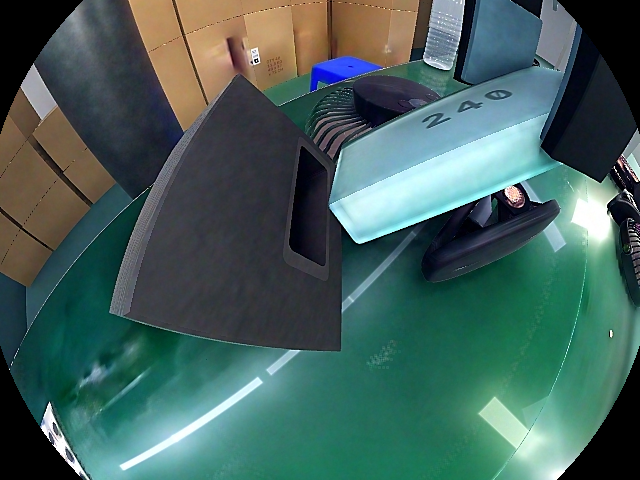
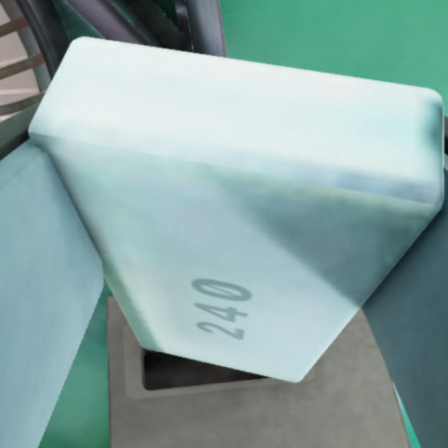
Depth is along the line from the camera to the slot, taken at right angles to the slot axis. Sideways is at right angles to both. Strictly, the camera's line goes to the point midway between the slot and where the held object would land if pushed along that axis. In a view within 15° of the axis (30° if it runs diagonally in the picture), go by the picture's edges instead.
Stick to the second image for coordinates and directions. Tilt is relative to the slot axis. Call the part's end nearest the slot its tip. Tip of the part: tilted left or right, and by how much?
Right by 5°
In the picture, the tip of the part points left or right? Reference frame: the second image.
right
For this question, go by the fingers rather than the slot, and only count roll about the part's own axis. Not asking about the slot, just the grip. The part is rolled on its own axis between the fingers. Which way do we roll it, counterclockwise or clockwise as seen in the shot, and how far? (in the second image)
Counterclockwise, 11°
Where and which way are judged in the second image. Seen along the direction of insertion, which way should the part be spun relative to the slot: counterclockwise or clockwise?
It should be spun counterclockwise.
